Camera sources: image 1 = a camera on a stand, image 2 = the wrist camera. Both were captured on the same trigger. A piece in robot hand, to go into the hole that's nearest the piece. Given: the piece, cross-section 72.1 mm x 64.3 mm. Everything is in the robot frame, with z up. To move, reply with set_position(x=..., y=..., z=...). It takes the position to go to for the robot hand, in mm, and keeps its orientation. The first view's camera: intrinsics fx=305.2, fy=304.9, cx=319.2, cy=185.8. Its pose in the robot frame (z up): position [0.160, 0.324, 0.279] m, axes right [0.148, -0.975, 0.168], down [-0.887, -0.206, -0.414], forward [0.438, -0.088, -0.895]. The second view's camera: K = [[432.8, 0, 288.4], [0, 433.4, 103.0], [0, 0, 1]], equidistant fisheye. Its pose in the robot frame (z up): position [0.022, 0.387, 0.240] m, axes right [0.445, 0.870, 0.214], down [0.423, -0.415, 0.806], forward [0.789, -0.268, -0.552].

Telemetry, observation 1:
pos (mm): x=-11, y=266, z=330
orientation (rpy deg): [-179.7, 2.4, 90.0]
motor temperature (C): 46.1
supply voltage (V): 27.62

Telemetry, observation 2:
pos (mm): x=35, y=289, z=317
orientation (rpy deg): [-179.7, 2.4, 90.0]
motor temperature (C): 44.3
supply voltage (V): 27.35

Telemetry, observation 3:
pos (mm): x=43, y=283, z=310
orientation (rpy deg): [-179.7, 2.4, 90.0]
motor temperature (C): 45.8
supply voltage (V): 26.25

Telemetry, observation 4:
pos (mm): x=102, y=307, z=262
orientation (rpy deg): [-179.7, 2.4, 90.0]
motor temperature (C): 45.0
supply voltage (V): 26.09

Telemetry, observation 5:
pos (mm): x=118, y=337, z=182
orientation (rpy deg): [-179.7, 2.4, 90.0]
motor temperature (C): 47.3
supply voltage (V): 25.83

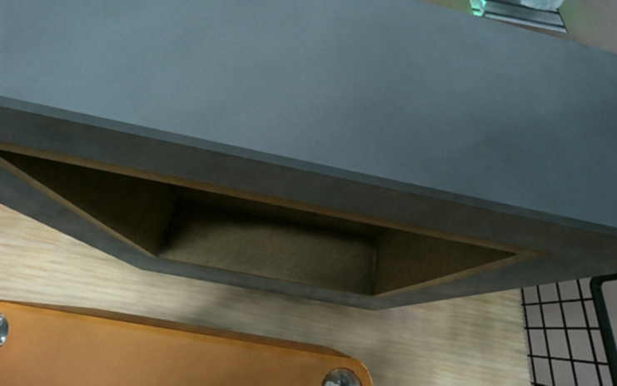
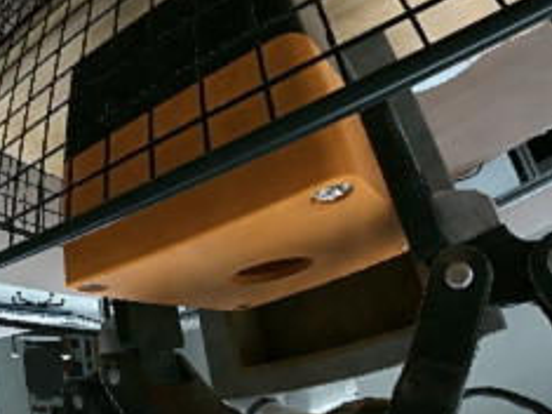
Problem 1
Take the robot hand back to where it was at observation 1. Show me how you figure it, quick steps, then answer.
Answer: Now at x=118, y=337, z=182
Move by x=-129, y=-71, z=148
x: 118 - 129 = -11
y: 337 - 71 = 266
z: 182 + 148 = 330
=> set_position(x=-11, y=266, z=330)
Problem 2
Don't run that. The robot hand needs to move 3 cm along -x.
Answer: set_position(x=88, y=337, z=182)
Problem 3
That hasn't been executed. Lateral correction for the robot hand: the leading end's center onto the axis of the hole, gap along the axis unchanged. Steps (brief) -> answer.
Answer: Now at x=118, y=337, z=182
Move by x=0, y=-11, z=19
x: 118 + 0 = 118
y: 337 - 11 = 326
z: 182 + 19 = 201
=> set_position(x=118, y=326, z=201)
